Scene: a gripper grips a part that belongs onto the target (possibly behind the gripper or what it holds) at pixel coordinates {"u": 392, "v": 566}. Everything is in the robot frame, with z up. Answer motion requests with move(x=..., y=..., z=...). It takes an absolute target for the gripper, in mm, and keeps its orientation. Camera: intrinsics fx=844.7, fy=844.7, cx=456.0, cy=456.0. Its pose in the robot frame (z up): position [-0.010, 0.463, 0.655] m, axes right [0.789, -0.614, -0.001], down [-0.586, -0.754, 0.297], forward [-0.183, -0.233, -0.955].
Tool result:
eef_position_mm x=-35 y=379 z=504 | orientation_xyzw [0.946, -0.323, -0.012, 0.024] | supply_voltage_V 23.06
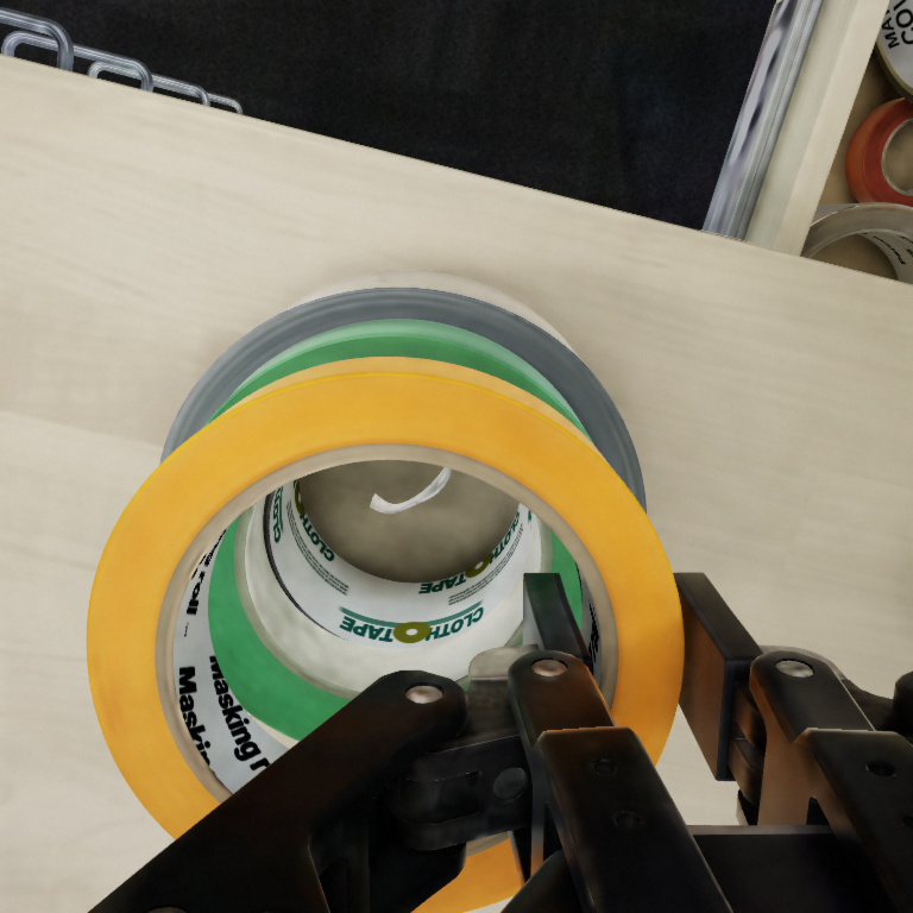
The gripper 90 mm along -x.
move(x=-125, y=379, z=504)

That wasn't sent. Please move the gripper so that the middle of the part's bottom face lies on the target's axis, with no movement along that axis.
move(x=-43, y=375, z=504)
